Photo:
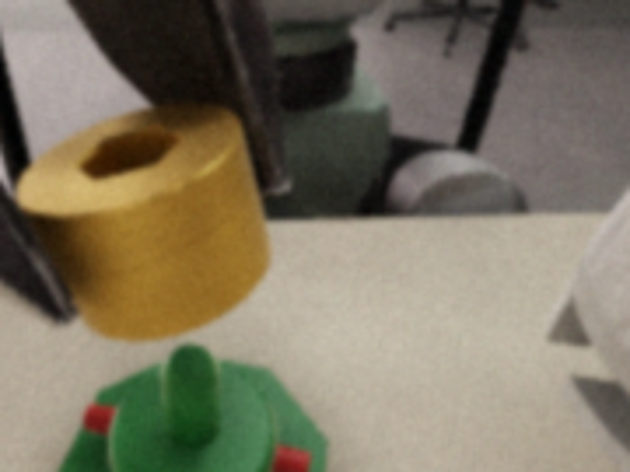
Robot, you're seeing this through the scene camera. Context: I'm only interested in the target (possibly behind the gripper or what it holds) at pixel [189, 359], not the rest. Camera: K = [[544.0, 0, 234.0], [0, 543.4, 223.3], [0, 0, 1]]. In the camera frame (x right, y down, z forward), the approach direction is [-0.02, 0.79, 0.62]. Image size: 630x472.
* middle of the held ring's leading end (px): (172, 267)
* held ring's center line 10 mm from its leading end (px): (148, 202)
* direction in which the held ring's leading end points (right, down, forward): [0.23, 0.81, 0.53]
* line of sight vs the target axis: 38 degrees
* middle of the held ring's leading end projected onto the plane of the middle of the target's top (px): (179, 350)
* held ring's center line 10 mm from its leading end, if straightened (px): (168, 204)

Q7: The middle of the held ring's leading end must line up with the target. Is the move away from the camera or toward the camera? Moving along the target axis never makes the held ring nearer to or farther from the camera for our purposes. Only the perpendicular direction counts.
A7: toward

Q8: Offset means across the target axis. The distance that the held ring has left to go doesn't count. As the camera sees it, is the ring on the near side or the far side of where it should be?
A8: the far side

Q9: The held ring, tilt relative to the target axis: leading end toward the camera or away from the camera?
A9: toward
